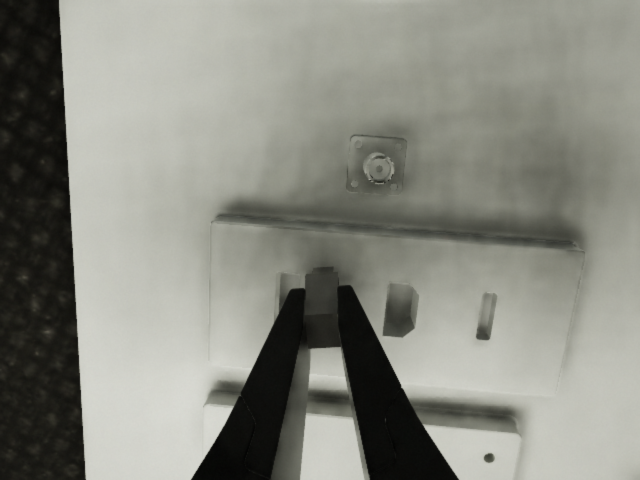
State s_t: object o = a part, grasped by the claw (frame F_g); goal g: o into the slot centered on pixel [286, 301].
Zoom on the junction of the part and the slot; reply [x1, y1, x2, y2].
[220, 190, 390, 360]
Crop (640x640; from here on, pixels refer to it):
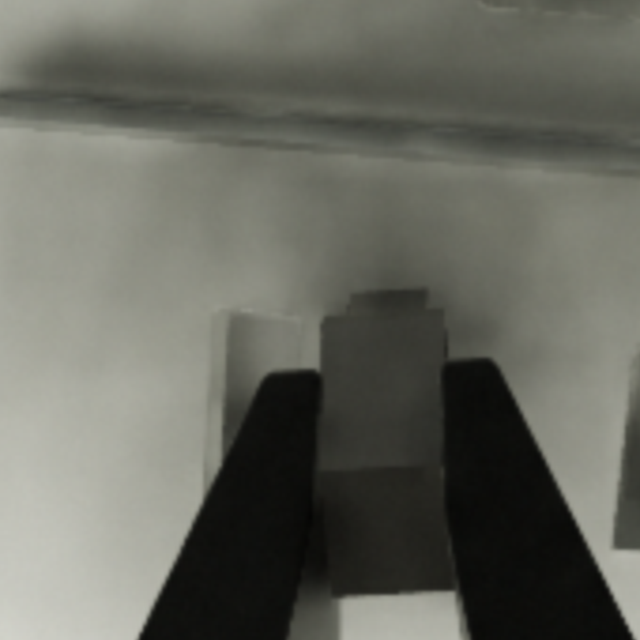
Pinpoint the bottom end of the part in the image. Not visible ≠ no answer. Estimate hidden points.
(398, 394)
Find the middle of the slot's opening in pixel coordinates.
(251, 420)
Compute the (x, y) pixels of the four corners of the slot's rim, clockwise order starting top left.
(213, 308), (302, 315), (288, 528), (202, 520)
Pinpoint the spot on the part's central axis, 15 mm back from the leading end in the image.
(392, 467)
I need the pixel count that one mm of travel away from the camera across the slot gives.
10.9
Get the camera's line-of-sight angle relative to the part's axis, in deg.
22
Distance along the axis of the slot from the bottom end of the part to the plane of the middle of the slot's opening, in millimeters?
2.0 mm
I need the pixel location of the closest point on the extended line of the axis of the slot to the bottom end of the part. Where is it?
(248, 428)
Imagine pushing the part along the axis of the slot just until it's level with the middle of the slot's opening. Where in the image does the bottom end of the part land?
(399, 385)
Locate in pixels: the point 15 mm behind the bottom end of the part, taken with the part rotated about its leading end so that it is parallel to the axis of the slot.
(389, 462)
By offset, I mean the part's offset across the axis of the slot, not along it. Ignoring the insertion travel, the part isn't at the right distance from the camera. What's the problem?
It's too close to the camera.
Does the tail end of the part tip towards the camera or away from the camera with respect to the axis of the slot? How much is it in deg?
2 deg away
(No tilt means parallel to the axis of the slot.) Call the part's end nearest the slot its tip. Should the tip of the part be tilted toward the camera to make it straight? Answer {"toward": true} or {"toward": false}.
{"toward": false}
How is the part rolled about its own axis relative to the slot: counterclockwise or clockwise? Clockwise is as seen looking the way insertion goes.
counterclockwise
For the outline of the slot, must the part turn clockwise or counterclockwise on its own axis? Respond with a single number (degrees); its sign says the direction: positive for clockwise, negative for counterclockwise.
9
